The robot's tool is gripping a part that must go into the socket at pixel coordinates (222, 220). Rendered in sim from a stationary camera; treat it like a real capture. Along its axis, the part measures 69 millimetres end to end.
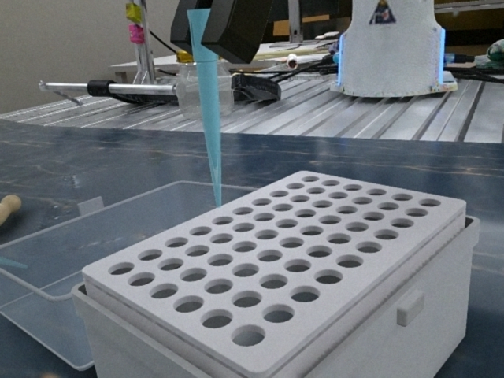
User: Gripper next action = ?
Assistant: Shift the part 7.6 mm toward the camera. Then push it straight in.
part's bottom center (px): (219, 207)
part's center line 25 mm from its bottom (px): (213, 141)
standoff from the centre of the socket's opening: 2.2 mm
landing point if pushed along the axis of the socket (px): (219, 212)
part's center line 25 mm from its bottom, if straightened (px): (211, 142)
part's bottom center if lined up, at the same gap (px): (221, 214)
